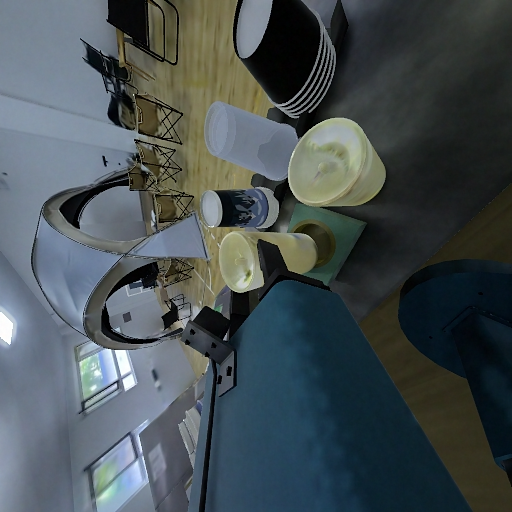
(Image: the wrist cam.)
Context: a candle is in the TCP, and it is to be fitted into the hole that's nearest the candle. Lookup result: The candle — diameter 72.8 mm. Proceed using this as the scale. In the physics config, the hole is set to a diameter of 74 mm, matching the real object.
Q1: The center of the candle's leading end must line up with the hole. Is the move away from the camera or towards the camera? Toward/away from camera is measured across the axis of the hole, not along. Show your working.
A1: Leading end at [299, 253], hole at [309, 244]
Gap along the axis ≈ 8.2 mm
Pushed straight in, it lands at [301, 252]
Its miss has a component of 10.3 px away from the camera
Scale that way ≈ 0.5 px/mm
Offset = 10.3 / 0.5 = 20.6 mm
Answer: Towards
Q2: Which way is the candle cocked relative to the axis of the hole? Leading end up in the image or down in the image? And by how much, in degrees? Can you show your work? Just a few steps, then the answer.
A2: Leading end at [299, 253]
50 mm back along its center line: [282, 255]
If it were straight, that would be at [284, 260]
The difference has a component of 4.6 px up in the image
At about 0.62 px/mm, that's 4.6 / 0.62 = 7.4 mm
Its back end leans asin(7.4 / 50) = 9° that way, so its leading end points down in the image
Answer: Down, 9 degrees
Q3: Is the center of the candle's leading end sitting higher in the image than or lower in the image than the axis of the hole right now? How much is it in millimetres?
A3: Lower, 7.9 mm
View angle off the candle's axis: 31 degrees
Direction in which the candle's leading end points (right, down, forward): [0.72, -0.08, 0.69]
